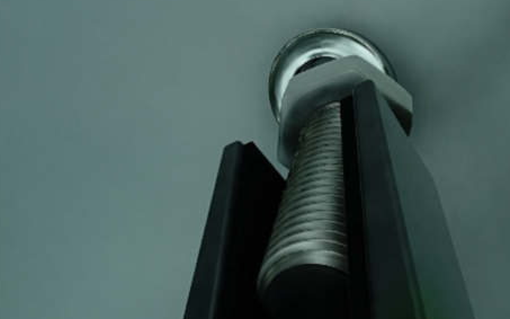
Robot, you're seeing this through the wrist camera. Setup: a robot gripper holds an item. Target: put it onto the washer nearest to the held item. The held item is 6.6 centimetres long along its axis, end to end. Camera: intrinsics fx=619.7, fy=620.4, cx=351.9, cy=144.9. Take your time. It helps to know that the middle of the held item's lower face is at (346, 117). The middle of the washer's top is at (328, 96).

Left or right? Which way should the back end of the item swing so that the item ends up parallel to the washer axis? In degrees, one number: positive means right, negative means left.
-15

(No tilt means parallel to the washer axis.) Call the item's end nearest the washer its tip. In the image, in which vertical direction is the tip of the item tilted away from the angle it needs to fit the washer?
Up

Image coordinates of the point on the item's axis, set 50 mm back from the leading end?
(326, 240)

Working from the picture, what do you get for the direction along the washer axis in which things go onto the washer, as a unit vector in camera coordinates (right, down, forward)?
[0.32, -0.31, 0.90]

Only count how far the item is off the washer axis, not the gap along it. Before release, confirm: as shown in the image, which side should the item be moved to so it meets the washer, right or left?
Left

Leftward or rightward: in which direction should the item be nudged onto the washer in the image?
Leftward

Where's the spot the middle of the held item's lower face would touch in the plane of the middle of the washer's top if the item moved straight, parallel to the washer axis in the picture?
(364, 102)

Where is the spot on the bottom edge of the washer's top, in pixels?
(329, 160)

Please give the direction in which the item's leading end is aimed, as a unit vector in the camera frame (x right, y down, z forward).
[0.06, -0.47, 0.88]

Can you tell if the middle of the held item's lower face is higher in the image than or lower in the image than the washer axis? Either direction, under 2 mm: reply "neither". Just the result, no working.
neither

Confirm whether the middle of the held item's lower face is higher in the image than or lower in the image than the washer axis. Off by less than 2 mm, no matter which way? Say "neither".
neither

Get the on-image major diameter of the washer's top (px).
136 px

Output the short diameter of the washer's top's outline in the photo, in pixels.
122 px

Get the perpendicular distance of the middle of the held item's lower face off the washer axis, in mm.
10.2 mm
